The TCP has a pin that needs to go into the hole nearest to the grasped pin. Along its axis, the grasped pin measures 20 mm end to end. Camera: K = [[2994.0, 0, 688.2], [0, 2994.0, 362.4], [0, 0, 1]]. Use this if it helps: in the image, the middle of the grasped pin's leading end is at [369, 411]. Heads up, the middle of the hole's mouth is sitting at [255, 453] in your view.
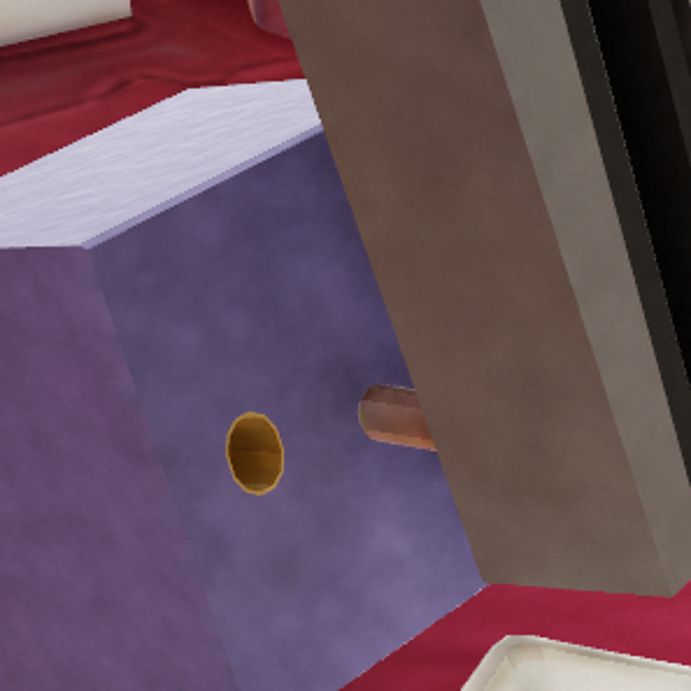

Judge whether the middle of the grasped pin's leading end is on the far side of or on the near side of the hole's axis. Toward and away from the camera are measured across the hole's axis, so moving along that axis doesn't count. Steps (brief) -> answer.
Leading end at [369, 411], hole at [255, 453]
Gap along the axis ≈ 2.1 mm
Pushed straight in, it lands at [347, 410]
Its miss has a component of 90.3 px to the far side
Scale that way ≈ 12.1 px/mm
Offset = 90.3 / 12.1 = 7.5 mm
Final answer: far side
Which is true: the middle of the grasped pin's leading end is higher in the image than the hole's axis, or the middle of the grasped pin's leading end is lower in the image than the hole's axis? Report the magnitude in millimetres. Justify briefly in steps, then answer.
Leading end at [369, 411], hole at [255, 453]
Gap along the axis ≈ 2.1 mm
Pushed straight in, it lands at [347, 410]
Its miss has a component of 45.3 px toward the top of the picture
Scale that way ≈ 16.14 px/mm
Offset = 45.3 / 16.14 = 2.8 mm
Final answer: higher, 2.8 mm
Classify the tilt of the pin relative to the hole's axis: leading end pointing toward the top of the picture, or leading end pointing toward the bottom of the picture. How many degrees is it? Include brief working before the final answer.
Leading end at [369, 411]
10 mm back along its center line: [487, 426]
If it were straight, that would be at [483, 413]
The difference has a component of 12.7 px toward the bottom of the picture
At about 16.57 px/mm, that's 12.7 / 16.57 = 0.8 mm
Its tail end leans asin(0.8 / 10) = 5° that way, so its leading end points toward the top of the picture
Final answer: up, 5°
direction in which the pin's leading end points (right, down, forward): [-0.78, -0.08, 0.62]
